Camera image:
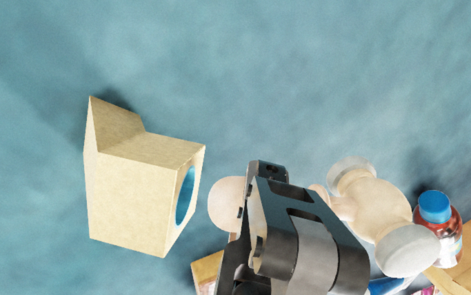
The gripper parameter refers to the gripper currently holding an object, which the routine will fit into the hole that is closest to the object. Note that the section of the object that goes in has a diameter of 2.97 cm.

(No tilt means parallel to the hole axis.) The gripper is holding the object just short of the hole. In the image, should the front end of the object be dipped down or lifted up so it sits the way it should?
up
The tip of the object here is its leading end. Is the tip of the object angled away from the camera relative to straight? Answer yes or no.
no
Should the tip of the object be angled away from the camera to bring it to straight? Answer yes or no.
yes
